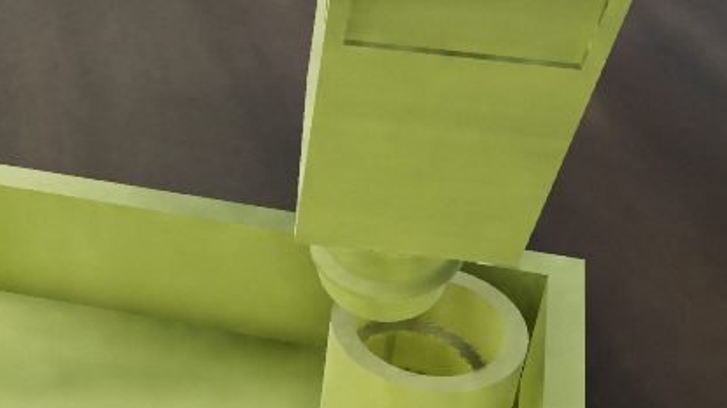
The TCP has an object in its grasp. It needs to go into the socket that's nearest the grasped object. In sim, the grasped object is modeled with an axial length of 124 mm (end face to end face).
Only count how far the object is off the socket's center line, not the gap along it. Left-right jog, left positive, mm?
-8.8 mm

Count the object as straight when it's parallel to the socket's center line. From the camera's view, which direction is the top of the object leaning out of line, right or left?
Right

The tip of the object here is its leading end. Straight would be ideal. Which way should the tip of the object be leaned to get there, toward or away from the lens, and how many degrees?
Toward the lens, 18°
